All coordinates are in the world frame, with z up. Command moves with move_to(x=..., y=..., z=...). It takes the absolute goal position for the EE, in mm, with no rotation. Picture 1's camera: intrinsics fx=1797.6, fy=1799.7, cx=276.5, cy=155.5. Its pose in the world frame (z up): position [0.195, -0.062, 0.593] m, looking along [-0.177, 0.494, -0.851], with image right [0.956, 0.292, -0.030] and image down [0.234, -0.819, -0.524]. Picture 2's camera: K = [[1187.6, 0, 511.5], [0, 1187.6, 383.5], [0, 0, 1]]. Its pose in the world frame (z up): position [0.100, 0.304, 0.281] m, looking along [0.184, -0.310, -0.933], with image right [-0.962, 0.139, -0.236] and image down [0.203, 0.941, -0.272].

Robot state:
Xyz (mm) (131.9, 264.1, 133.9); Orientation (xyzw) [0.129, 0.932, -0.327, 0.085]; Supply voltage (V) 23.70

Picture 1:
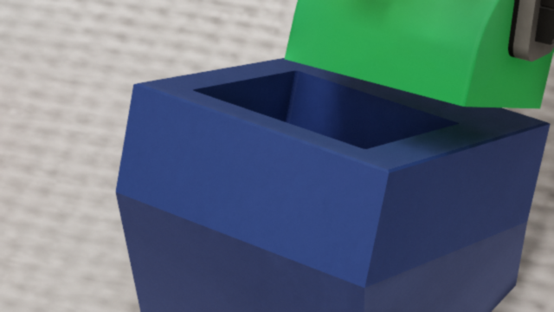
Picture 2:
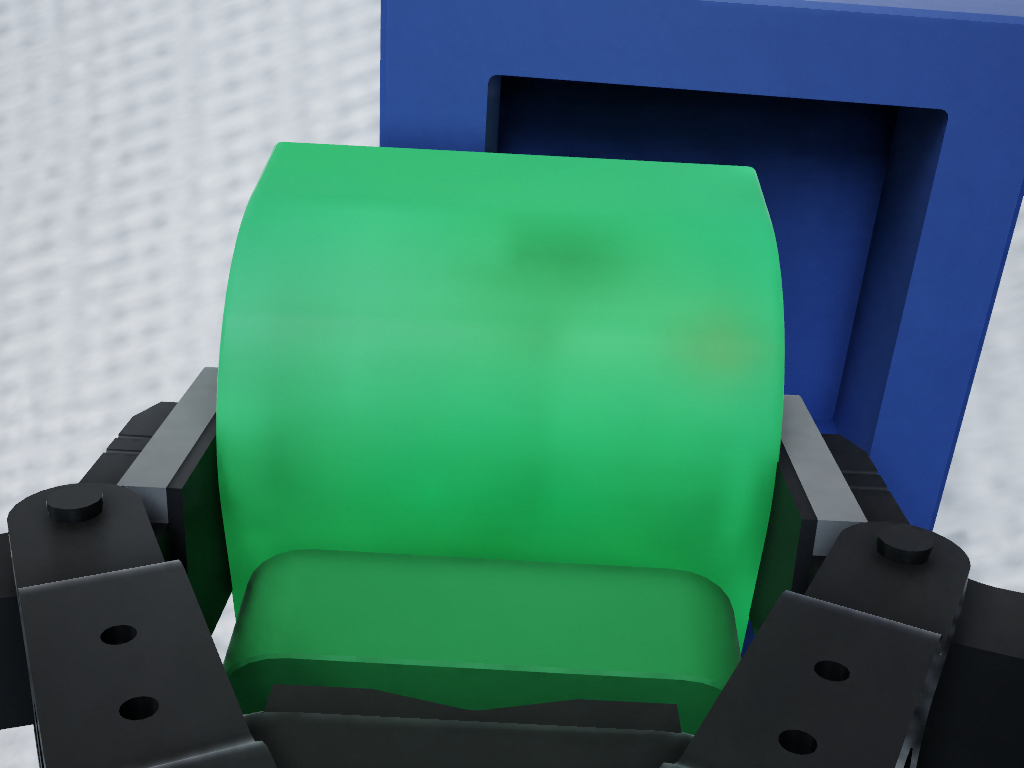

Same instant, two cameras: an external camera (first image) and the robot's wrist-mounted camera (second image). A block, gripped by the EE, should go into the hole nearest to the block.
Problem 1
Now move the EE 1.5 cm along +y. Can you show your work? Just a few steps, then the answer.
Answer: Now at (131.9, 264.1, 133.9)
Move by (0.0, 15.0, 0.0)
x: 131.9 + 0.0 = 131.9
y: 264.1 + 15.0 = 279.1
z: 133.9 + 0.0 = 133.9
=> move_to(x=131.9, y=279.1, z=133.9)
